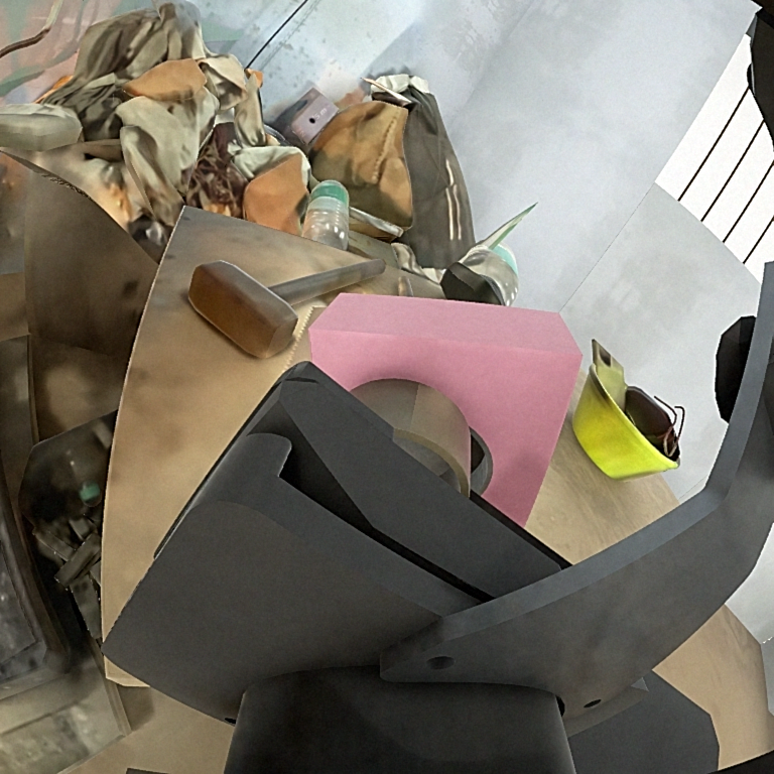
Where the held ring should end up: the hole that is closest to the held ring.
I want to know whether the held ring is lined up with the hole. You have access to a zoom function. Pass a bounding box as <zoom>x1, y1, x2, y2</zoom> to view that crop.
<zoom>270, 250, 570, 550</zoom>
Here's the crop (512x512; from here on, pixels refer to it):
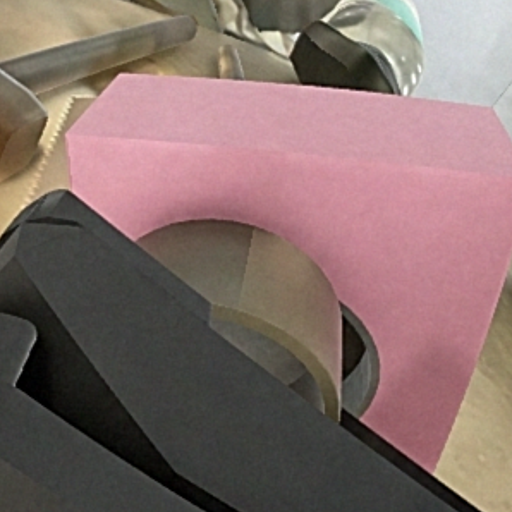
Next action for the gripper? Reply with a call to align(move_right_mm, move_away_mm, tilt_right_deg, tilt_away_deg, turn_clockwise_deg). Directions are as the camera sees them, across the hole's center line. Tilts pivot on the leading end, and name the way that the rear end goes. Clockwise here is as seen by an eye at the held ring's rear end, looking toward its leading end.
align(10.7, 17.0, -1, 0, 0)
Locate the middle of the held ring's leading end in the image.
(220, 321)
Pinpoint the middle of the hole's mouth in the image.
(254, 373)
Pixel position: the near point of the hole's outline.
(276, 282)
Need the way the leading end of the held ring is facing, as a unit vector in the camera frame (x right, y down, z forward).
[0.17, -0.53, 0.83]
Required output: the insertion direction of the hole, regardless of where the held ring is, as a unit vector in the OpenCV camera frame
[0.18, -0.53, 0.83]
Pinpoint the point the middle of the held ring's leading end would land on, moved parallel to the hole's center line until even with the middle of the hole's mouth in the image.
(222, 313)
